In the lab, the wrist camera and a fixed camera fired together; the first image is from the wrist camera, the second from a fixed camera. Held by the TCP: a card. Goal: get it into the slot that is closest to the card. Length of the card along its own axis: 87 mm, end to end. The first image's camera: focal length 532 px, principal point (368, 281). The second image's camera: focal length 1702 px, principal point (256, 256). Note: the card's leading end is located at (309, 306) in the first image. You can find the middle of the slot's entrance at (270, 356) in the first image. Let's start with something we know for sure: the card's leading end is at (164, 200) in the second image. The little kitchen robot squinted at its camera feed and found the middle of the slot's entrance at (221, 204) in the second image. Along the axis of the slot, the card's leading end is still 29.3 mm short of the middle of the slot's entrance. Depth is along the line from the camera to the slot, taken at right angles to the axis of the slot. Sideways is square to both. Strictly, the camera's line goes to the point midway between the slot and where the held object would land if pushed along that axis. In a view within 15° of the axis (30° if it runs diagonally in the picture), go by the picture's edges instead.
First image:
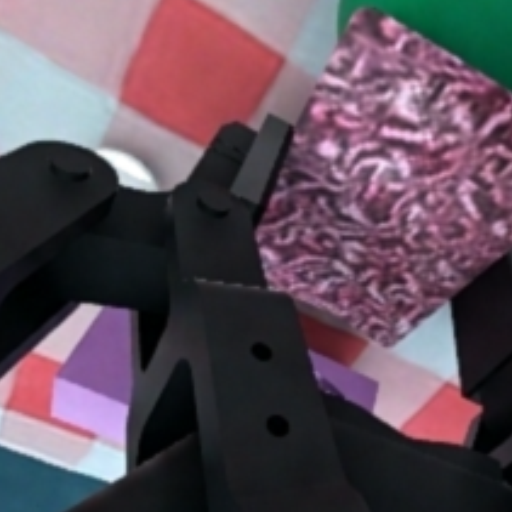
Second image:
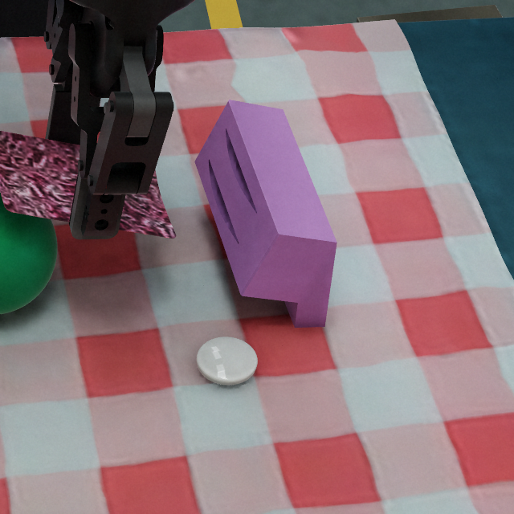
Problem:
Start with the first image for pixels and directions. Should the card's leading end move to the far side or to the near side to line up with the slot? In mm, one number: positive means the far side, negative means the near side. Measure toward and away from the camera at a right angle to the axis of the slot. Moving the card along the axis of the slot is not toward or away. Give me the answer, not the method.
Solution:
-3.8
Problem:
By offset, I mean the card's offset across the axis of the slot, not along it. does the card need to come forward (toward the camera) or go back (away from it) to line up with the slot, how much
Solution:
forward, 3.8 mm
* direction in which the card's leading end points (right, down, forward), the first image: [-0.47, 0.51, 0.72]
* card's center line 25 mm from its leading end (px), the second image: (117, 192)
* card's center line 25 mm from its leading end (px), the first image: (345, 262)
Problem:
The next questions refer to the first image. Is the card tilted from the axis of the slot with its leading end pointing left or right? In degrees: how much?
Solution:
1 deg left
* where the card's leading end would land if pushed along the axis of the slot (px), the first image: (276, 348)
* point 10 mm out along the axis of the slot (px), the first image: (280, 343)
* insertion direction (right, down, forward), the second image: [0.87, 0.12, 0.48]
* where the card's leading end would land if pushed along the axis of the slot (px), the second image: (217, 208)
